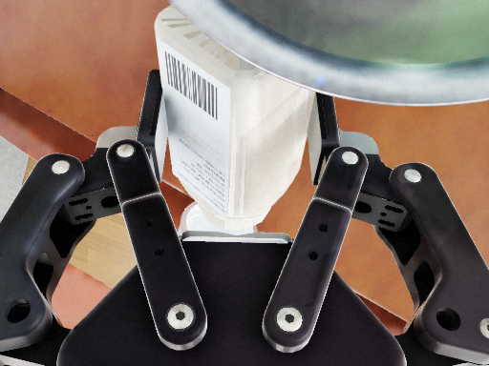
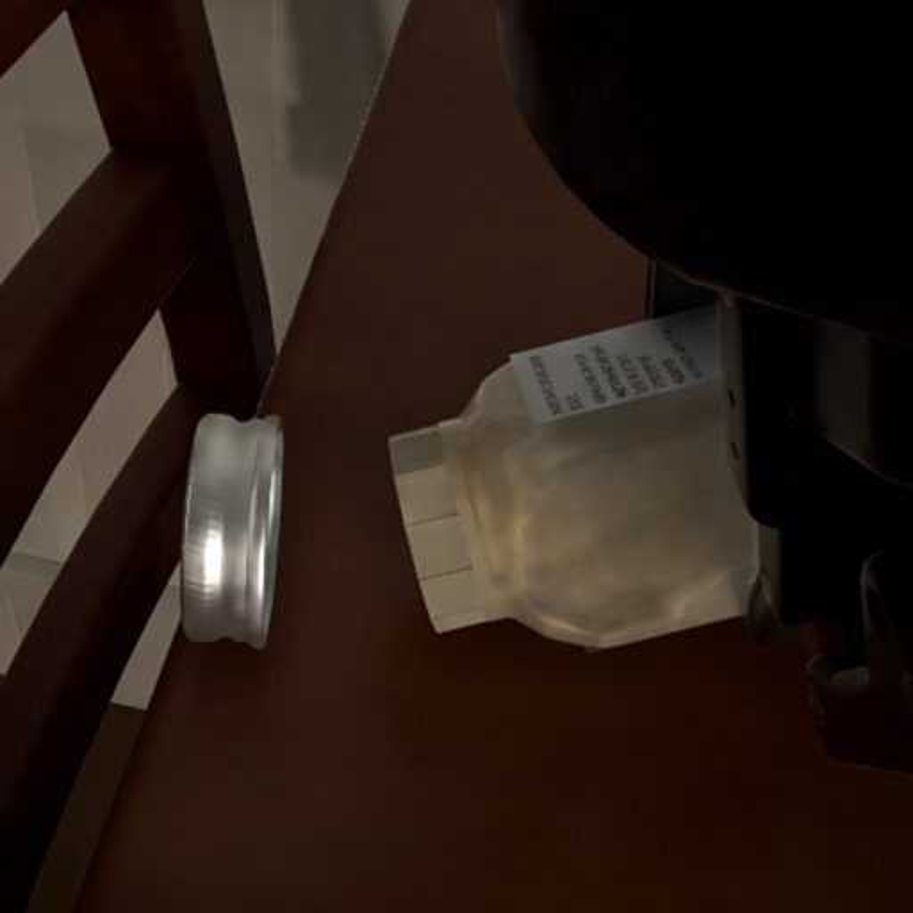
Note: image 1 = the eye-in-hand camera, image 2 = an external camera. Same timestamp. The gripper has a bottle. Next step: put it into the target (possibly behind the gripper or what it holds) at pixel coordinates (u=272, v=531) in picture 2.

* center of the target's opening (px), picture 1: (220, 226)
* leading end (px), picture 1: (234, 199)
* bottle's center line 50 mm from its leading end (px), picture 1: (238, 126)
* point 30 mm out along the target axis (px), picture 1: (237, 184)
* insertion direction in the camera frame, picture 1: [-0.29, 0.71, 0.64]
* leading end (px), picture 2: (412, 534)
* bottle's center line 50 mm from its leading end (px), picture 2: (692, 464)
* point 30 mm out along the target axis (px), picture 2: (442, 542)
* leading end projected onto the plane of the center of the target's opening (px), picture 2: (271, 525)
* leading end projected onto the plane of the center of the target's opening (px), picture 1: (221, 232)
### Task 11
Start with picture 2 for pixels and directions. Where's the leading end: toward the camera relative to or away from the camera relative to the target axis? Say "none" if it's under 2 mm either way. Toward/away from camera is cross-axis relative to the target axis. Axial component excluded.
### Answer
toward
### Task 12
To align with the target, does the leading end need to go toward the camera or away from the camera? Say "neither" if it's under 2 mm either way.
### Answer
away
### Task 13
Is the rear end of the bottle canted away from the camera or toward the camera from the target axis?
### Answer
toward
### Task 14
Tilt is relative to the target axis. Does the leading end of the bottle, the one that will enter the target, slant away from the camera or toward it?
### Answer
away
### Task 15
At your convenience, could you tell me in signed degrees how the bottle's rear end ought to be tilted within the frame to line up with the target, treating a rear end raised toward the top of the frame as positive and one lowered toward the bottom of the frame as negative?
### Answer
-18°
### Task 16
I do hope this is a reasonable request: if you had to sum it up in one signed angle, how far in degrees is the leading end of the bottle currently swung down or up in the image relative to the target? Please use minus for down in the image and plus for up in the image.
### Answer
-18°
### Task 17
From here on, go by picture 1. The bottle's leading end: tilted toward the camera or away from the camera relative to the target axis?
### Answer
away
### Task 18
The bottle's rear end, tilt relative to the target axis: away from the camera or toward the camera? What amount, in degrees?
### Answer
toward, 15°
